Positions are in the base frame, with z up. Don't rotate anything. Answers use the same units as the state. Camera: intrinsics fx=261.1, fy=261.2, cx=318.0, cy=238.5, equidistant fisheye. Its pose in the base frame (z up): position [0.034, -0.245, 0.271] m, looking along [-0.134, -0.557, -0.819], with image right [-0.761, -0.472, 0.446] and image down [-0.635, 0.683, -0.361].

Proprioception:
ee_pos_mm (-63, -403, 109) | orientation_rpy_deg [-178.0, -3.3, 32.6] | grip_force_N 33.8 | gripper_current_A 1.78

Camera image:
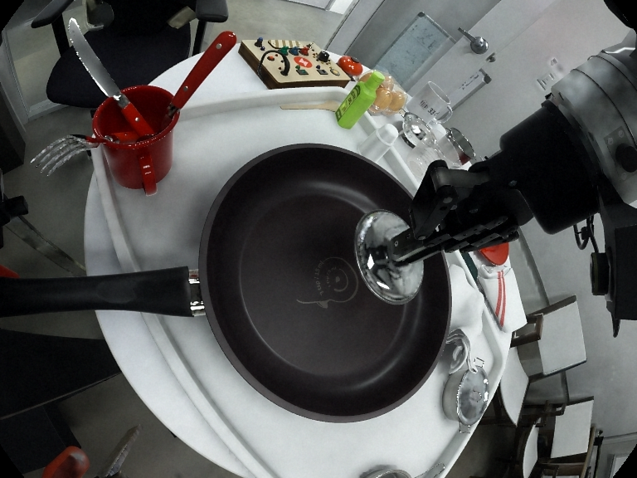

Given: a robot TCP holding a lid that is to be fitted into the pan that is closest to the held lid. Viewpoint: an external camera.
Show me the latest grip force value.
33.8 N
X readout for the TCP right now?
-63
